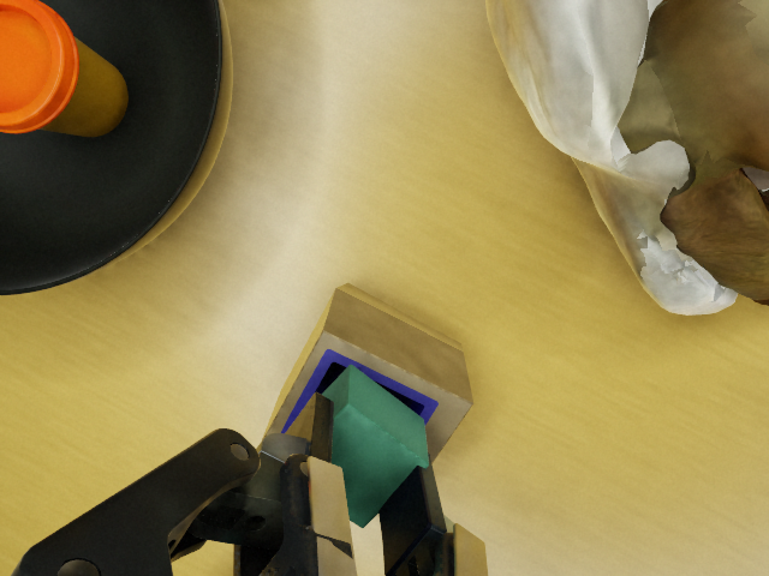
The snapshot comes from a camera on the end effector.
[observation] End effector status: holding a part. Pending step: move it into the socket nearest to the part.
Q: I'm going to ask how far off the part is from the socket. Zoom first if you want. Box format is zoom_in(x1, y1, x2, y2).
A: zoom_in(230, 290, 470, 530)
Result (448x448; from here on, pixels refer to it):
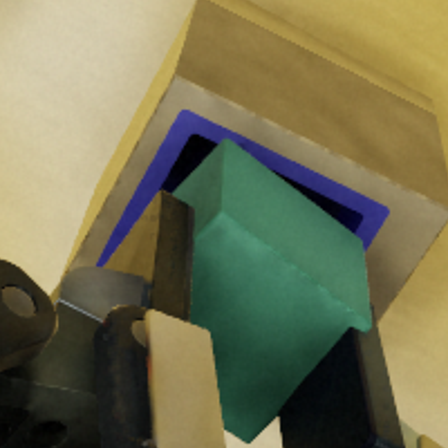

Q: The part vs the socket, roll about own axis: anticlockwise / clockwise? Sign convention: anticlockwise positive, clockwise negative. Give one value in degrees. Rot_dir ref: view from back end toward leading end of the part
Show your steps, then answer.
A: Across its leading end, its midline runs from [167, 194] to [309, 297]
Matched to the socket, that would run from [154, 211] to [322, 282]
So it's rolled about 14° clockwise
=> -14

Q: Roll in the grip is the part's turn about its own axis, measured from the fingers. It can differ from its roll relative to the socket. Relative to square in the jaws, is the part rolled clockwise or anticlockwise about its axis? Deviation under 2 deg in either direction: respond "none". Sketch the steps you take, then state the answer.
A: Across its leading end, its midline runs from [167, 194] to [309, 297]
Square in the fingers, that would run from [159, 203] to [316, 289]
So it's rolled about 8° clockwise
=> clockwise

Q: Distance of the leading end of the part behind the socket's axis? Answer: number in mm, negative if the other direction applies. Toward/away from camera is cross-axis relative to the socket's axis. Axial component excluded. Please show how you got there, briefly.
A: Leading end at [239, 247], socket at [239, 245]
Gap along the axis ≈ 3.0 mm
Pushed straight in, it lands at [241, 238]
Its miss has a component of 7.7 px toward the viewer
Scale that way ≈ 4.43 px/mm
Offset = 7.7 / 4.43 = 1.7 mm
=> -1.7

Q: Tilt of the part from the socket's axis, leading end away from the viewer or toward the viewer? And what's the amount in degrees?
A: away, 1 deg

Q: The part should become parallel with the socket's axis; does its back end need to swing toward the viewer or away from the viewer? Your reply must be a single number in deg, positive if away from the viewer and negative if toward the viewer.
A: 1

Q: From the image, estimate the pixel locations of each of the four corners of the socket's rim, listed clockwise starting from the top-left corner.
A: [192, 131], [369, 217], [281, 350], [111, 273]

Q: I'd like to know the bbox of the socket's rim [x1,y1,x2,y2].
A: [111, 131, 369, 350]

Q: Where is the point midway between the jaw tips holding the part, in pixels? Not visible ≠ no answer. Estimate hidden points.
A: [241, 284]

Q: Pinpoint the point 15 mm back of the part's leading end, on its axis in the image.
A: [240, 296]

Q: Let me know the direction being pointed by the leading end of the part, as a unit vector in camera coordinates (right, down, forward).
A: [-0.05, -0.35, 0.93]

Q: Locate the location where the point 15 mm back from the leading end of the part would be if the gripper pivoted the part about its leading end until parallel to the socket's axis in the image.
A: [233, 296]
